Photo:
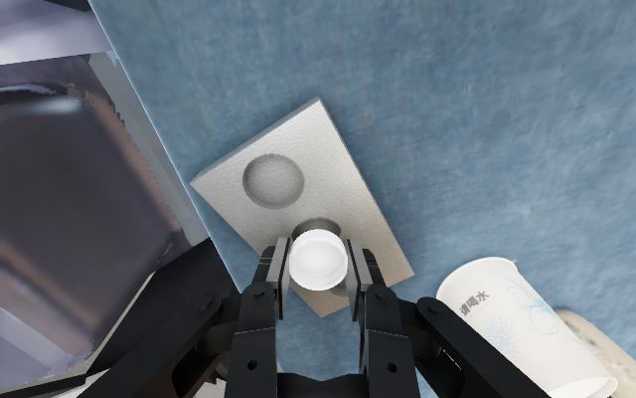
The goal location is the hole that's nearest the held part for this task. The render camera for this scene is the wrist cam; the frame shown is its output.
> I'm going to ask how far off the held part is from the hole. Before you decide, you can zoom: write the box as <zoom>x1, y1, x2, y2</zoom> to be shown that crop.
<zoom>270, 180, 370, 280</zoom>
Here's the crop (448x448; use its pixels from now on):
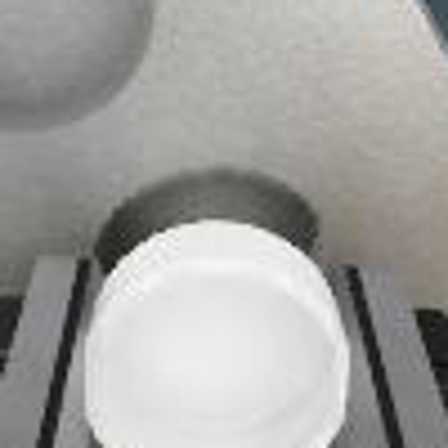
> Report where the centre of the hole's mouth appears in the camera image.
(210, 266)
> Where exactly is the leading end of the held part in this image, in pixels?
(215, 325)
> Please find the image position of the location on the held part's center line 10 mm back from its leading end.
(216, 368)
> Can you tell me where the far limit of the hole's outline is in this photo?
(223, 354)
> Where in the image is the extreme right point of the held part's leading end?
(333, 311)
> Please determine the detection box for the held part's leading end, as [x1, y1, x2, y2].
[97, 218, 333, 425]
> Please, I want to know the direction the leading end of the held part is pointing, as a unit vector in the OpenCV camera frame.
[-0.01, -0.30, 0.95]
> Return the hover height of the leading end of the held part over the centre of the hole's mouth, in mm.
12.2
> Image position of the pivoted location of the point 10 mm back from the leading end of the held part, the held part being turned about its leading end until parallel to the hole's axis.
(223, 380)
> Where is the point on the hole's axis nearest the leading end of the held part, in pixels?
(219, 325)
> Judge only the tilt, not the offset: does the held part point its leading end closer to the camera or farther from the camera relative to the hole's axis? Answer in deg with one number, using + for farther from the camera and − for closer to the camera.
+11
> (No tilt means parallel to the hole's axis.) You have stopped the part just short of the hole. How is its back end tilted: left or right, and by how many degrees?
Left, 4°
